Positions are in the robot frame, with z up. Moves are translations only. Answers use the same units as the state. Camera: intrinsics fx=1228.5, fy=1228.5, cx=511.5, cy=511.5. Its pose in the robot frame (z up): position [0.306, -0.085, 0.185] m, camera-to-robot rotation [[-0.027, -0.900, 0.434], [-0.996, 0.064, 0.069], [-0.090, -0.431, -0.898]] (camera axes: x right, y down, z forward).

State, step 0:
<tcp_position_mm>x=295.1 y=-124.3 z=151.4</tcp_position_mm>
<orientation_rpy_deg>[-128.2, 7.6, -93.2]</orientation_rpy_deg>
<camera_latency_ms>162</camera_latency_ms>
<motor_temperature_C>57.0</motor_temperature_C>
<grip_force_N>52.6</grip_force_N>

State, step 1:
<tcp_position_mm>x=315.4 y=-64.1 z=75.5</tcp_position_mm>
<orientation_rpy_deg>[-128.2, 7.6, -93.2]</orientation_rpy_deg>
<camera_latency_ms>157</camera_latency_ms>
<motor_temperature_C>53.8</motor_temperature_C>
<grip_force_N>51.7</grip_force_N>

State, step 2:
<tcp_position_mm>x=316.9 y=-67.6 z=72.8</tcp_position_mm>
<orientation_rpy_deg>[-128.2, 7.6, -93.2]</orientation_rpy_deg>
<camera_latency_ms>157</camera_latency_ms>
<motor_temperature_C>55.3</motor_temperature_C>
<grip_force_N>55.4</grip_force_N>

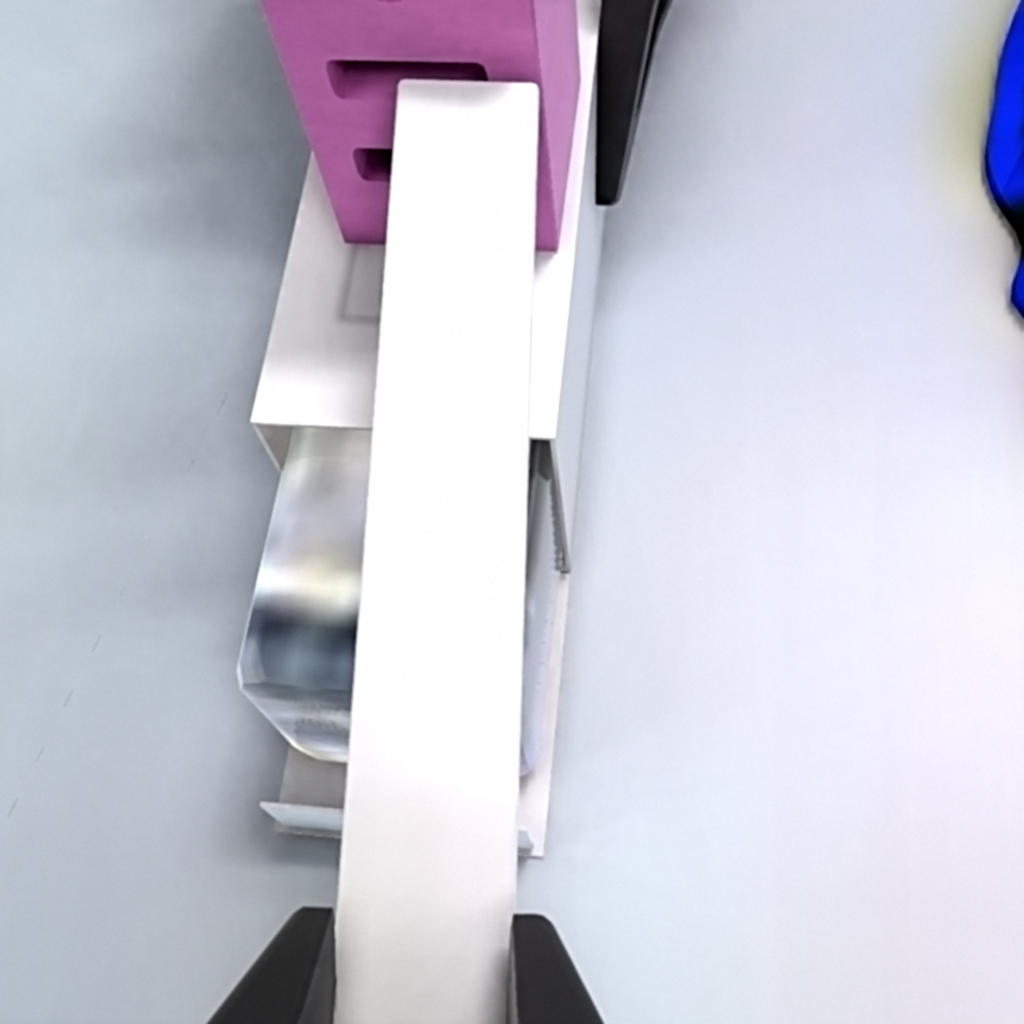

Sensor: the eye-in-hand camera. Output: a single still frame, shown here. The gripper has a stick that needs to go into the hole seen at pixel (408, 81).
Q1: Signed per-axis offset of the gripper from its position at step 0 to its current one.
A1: x=21.8 y=56.7 z=-78.6

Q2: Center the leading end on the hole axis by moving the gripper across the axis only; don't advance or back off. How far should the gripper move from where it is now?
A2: x=1.2 y=8.1 z=-3.0

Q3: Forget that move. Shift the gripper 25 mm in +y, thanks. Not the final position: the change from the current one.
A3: x=0.0 y=25.0 z=0.0
